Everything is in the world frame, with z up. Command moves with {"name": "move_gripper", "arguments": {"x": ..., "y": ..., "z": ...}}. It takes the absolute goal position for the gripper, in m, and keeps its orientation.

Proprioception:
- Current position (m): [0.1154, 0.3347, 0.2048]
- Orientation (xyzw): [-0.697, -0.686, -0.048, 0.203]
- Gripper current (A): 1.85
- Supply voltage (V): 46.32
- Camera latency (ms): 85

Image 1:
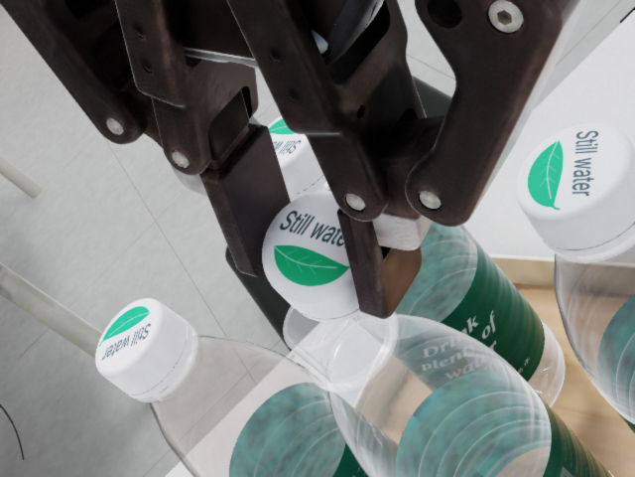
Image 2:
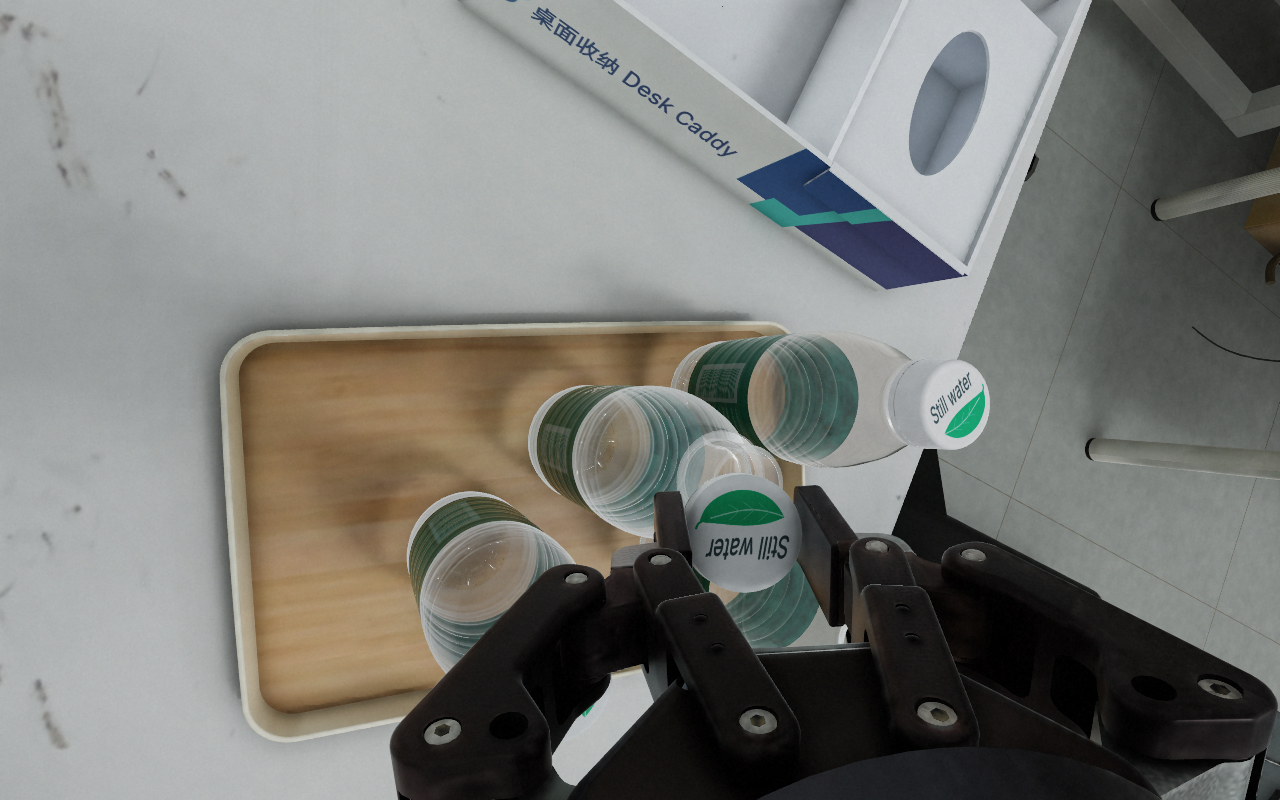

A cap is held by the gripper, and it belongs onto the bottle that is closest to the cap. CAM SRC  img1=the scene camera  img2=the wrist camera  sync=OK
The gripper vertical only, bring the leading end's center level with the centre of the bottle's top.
{"name": "move_gripper", "arguments": {"x": 0.1154, "y": 0.3347, "z": 0.1938}}
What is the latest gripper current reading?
1.85 A
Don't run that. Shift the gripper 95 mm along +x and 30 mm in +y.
{"name": "move_gripper", "arguments": {"x": 0.2104, "y": 0.3647, "z": 0.2048}}
